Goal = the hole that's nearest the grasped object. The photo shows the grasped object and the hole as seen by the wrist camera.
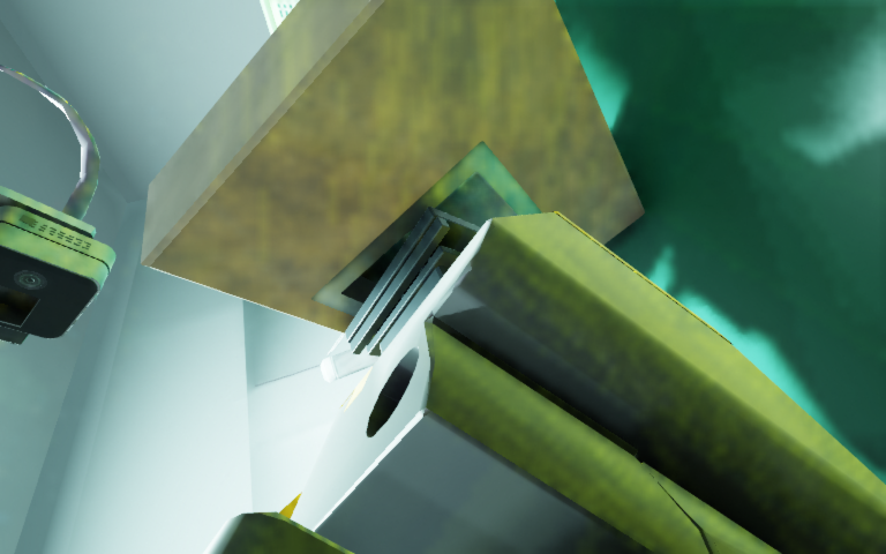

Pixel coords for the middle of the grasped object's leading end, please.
(451, 292)
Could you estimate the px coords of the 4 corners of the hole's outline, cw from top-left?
(340, 293), (476, 170), (553, 253), (445, 338)
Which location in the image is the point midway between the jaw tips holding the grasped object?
(491, 351)
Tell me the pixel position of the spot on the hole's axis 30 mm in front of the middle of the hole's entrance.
(507, 359)
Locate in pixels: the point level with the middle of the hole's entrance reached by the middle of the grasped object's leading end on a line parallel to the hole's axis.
(446, 282)
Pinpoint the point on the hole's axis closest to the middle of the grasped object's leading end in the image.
(463, 281)
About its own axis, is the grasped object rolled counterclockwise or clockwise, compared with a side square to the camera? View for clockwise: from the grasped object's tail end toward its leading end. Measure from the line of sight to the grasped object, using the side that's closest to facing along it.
counterclockwise
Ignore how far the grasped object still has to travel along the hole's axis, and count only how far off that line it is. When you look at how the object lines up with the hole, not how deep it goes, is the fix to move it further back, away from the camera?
No
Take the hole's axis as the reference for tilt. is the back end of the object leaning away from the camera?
no
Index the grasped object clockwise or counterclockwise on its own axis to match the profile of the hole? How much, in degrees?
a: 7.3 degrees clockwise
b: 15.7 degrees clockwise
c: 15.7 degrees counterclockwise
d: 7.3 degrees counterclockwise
b
